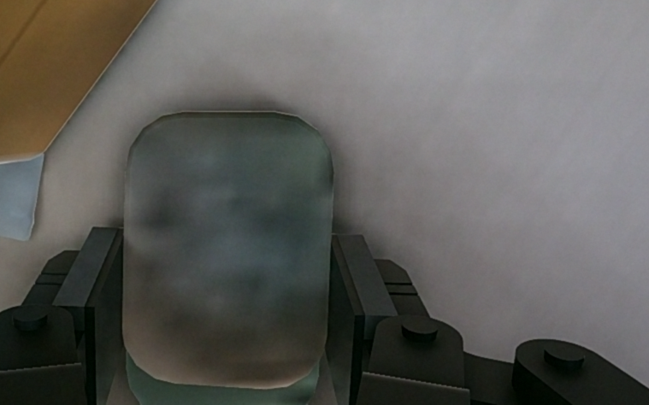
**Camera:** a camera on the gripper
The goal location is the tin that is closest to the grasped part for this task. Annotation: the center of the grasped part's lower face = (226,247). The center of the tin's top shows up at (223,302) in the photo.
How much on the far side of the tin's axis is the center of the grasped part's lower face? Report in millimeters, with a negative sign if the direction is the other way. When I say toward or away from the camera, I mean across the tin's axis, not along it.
-12.8

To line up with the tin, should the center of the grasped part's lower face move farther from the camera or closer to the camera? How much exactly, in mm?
12.8 mm farther

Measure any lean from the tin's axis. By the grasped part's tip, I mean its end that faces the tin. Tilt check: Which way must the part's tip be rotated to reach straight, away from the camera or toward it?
The tip must be rotated 3.4° toward the camera.

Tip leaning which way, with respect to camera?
Away from the camera.
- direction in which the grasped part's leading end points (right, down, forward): [0.02, -0.11, 0.99]
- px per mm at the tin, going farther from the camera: 4.8
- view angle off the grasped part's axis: 14.6°
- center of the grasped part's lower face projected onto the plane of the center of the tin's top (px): (226,241)
